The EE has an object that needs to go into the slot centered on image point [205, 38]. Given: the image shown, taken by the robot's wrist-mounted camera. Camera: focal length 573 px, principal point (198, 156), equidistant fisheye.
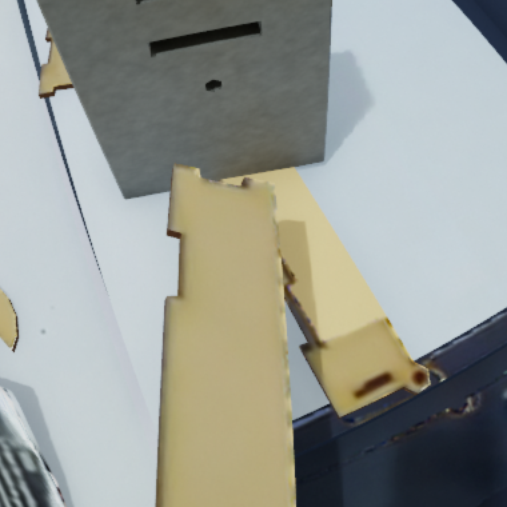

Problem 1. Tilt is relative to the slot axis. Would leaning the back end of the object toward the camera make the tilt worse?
Yes
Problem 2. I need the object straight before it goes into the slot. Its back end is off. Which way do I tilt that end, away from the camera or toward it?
Away from the camera.
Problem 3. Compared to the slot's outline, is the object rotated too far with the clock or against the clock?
with
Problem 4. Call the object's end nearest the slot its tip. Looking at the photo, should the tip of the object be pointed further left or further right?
It should be pointed further left.
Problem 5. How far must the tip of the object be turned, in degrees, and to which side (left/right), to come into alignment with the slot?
8.1 degrees, left
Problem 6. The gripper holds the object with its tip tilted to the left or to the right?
The tip is tilted to the right.
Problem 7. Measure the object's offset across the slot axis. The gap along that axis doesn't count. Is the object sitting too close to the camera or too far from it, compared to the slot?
Too far
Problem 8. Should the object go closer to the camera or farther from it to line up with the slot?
Closer
